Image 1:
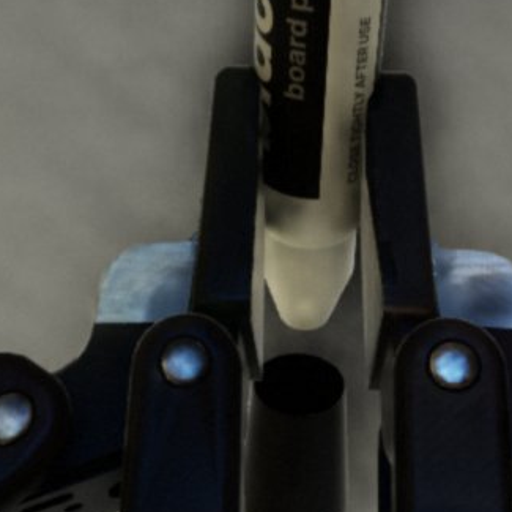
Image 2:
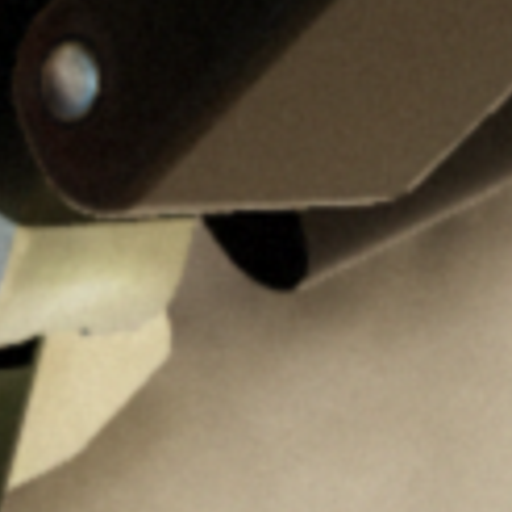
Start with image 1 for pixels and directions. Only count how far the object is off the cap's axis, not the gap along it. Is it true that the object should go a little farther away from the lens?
No
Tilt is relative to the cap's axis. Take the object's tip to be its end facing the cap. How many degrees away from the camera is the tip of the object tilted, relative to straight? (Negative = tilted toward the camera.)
7°
